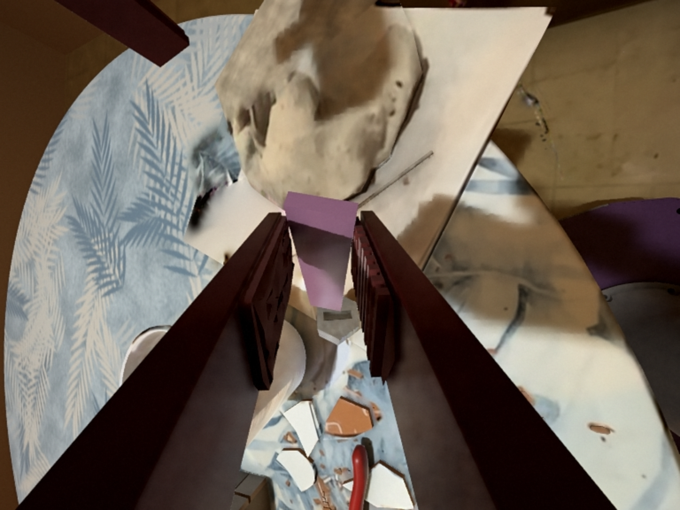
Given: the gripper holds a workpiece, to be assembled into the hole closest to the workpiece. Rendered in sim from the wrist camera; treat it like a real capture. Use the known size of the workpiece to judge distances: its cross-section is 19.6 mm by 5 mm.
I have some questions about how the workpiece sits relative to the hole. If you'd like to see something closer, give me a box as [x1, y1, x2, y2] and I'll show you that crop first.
[280, 270, 380, 370]
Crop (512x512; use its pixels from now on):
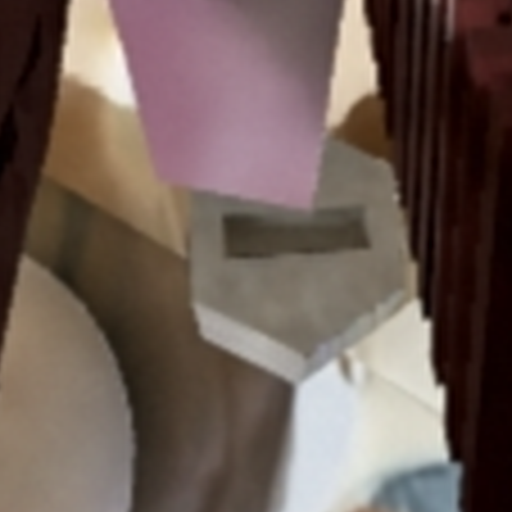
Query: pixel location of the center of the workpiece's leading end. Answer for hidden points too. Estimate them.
(238, 176)
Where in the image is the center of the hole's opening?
(295, 231)
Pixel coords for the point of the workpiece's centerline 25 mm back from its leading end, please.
(234, 114)
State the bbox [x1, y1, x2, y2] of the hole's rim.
[222, 205, 370, 259]
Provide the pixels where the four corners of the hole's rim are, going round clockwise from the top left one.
(222, 215), (365, 205), (370, 248), (224, 259)
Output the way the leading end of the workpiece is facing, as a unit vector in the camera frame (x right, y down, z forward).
[-0.04, 0.45, 0.89]
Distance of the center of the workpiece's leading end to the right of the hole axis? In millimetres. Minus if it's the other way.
-8
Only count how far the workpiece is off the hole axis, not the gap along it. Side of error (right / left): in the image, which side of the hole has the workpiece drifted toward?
Left
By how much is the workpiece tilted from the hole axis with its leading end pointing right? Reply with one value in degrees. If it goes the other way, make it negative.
0
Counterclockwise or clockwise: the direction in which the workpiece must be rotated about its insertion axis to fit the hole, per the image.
counterclockwise
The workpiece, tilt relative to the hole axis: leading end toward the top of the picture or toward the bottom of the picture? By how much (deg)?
0°
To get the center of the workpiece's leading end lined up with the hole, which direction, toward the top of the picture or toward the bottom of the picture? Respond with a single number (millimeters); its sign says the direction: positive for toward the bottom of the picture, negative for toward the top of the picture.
1
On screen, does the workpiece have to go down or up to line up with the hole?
Down
